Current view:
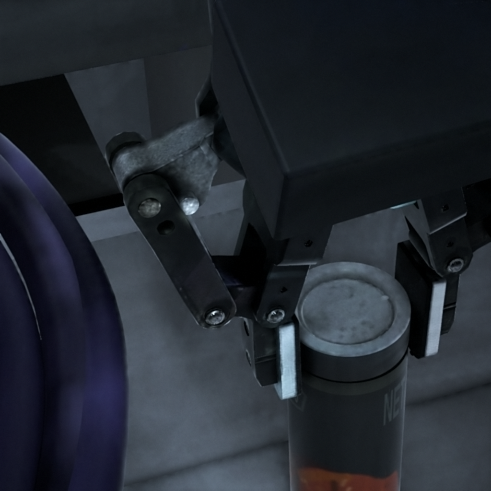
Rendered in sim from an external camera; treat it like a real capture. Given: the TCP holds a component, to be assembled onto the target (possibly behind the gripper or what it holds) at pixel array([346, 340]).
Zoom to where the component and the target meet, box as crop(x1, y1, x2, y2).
crop(250, 230, 460, 440)
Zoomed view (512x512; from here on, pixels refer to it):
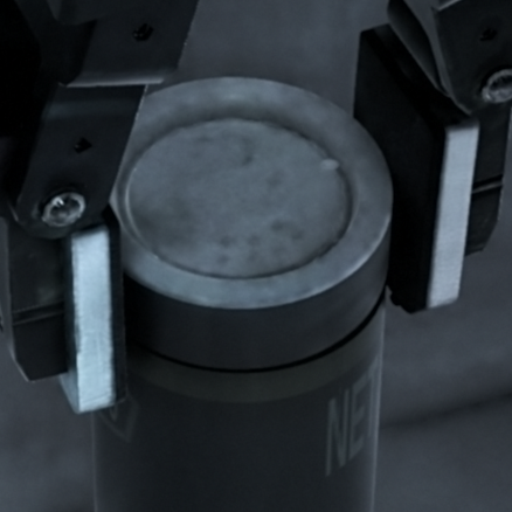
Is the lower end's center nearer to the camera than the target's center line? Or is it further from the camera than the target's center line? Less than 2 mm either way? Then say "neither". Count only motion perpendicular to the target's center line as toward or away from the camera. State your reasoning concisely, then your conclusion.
Lower end at (234, 250), target at (235, 268)
Gap along the axis ≈ 5.8 mm
Pushed straight on, it lands at (233, 283)
Its miss has a component of 14.4 px nearer to the camera
Scale that way ≈ 4.98 px/mm
Offset = 14.4 / 4.98 = 2.9 mm
=> nearer
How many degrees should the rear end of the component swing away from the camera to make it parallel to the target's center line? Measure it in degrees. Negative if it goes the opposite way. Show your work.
Lower end at (234, 250)
10 mm back along its center line: (235, 199)
If it were straight, that would be at (235, 193)
The difference has a component of 5.8 px nearer to the camera
At about 4.96 px/mm, that's 5.8 / 4.96 = 1.2 mm
Its rear end leans asin(1.2 / 10) = 7° that way, so its lower end points further from the camera
=> 7
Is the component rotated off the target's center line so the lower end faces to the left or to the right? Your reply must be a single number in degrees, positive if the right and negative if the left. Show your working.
Lower end at (234, 250)
10 mm back along its center line: (235, 199)
If it were straight, that would be at (235, 193)
The difference has a component of 0.1 px to the right
At about 7.68 px/mm, that's 0.1 / 7.68 = 0.0 mm
Its rear end leans asin(0.0 / 10) = 0° that way
=> 0
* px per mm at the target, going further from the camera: 5.0
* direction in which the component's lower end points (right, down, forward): [0.05, 0.72, 0.69]
